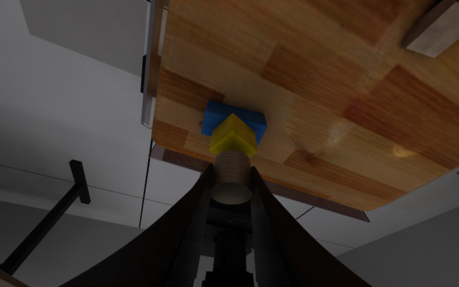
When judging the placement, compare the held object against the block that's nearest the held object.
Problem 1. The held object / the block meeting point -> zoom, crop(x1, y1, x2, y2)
crop(170, 110, 270, 210)
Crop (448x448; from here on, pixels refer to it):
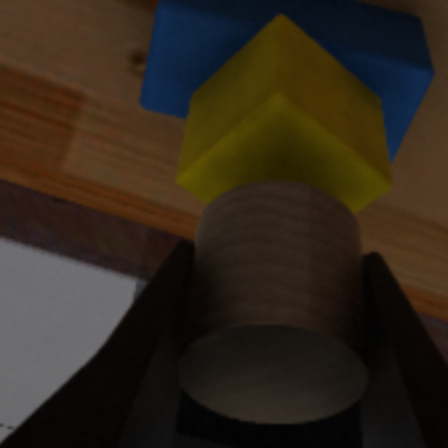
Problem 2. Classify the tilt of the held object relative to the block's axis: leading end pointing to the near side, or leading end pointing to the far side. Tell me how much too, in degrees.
Near side, 4.4°
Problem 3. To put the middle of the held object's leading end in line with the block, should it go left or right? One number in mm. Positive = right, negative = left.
1
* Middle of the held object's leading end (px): (278, 236)
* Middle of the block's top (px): (283, 186)
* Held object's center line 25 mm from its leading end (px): (273, 356)
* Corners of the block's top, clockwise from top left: (171, 183), (278, 93), (396, 189), (288, 263)
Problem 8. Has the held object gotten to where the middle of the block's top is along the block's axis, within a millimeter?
No
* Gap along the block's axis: 14 mm
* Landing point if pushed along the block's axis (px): (280, 186)
